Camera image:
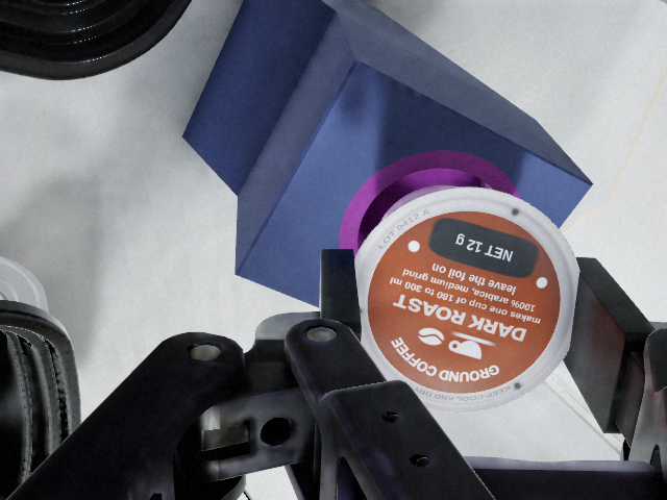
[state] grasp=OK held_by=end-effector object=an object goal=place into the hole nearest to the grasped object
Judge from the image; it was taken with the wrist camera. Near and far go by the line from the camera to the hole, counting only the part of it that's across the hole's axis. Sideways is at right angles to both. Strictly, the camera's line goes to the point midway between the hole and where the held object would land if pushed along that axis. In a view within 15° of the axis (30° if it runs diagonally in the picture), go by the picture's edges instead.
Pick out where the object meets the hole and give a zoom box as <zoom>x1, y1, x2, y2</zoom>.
<zoom>230, 80, 600, 450</zoom>
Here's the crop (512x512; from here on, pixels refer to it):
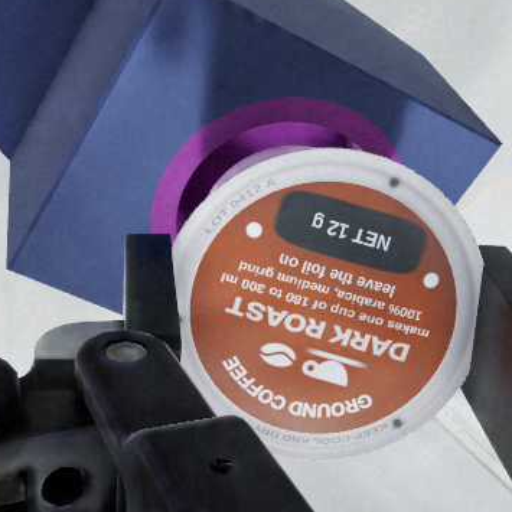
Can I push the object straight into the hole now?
Not yet. Tilt the object's back end 18° further from the camera, pivoting on its leading end. Then guide it straight in.
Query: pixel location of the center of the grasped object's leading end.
[290, 238]
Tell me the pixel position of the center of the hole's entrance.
[279, 217]
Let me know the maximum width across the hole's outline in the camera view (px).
210 px
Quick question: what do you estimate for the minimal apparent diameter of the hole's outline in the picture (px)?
176 px
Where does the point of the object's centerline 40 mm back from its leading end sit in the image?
[318, 301]
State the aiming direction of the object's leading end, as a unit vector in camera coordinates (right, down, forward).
[0.03, -0.25, 0.97]
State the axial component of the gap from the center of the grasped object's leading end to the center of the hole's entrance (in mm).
8.0 mm
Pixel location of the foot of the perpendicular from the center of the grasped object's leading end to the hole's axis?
[288, 237]
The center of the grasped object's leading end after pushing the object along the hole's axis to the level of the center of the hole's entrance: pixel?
[282, 217]
